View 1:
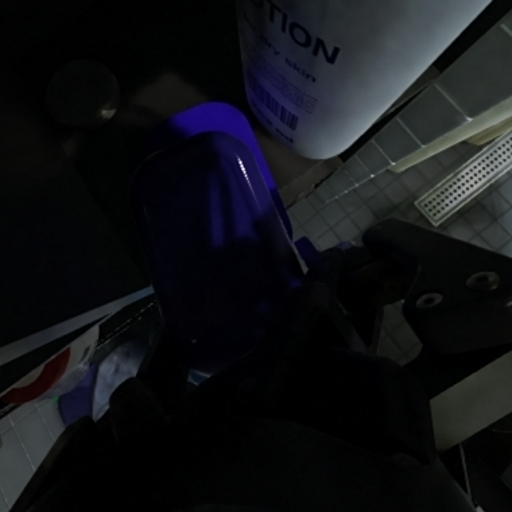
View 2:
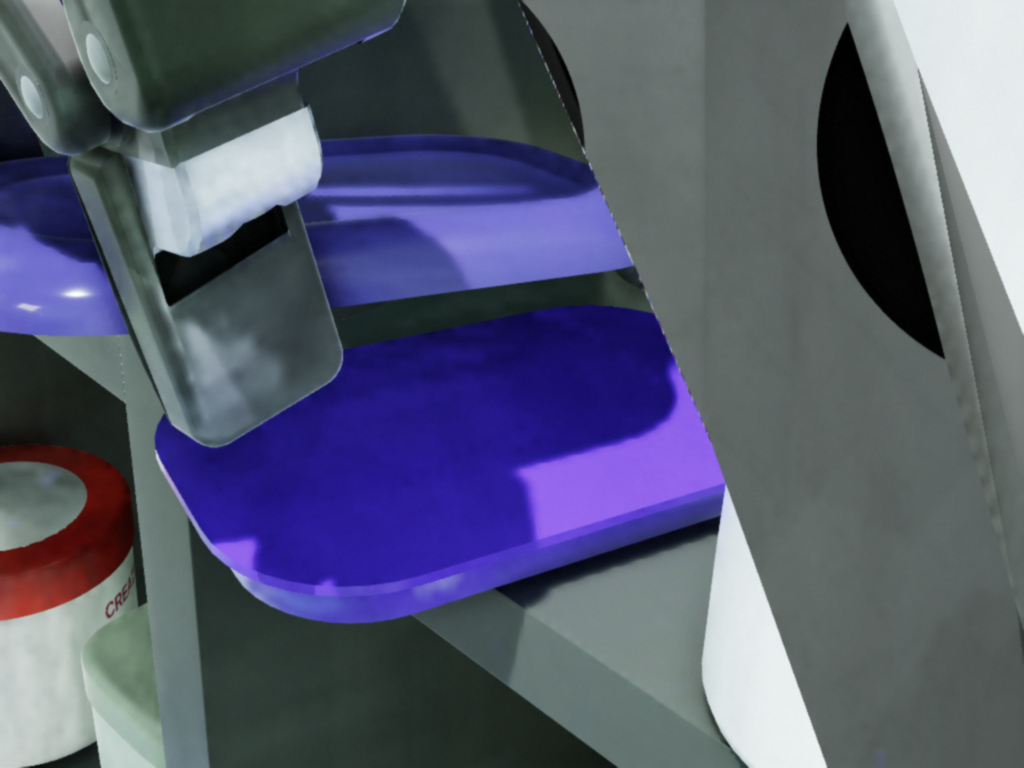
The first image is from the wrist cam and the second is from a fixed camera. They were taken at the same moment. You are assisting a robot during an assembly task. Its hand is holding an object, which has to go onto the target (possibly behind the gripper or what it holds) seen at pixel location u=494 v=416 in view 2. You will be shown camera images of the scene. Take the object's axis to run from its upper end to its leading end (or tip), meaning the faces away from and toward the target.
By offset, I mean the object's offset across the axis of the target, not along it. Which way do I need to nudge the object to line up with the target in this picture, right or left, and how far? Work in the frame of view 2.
Right, 31.3 mm

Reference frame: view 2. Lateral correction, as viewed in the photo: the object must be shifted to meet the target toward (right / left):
Right

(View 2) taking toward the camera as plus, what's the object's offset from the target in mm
+6.7 mm

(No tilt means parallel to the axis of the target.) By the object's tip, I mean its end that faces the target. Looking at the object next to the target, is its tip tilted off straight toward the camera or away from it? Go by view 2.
Its tip is tilted off toward the camera.

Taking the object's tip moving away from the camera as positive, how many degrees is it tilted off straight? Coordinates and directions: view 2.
-6.3°

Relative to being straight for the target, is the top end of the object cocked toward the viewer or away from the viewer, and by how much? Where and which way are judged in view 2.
Away from the viewer, 6.3°
